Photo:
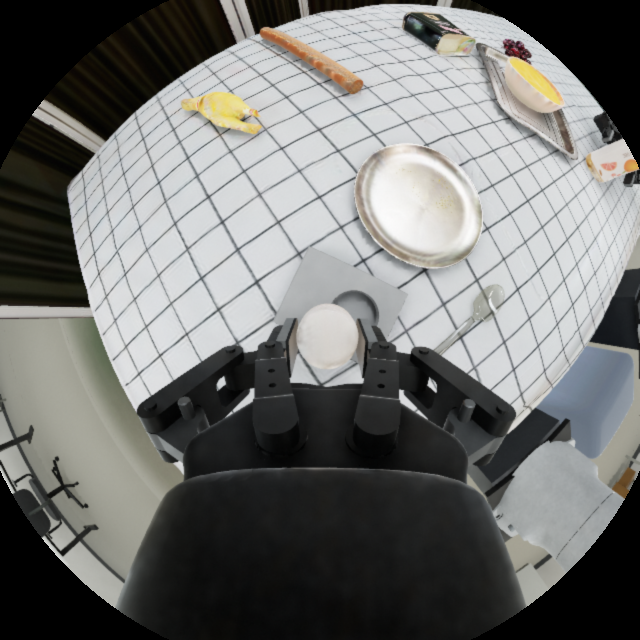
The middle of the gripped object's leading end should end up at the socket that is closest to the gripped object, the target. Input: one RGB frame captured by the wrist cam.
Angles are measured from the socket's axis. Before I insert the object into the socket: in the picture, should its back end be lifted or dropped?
Lifted

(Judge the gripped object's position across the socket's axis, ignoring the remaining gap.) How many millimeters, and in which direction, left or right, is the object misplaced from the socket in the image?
20.5 mm, left

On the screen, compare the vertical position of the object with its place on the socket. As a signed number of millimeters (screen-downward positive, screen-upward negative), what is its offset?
+9.2 mm

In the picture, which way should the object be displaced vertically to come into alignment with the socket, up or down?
Up

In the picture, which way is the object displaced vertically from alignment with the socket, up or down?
Down
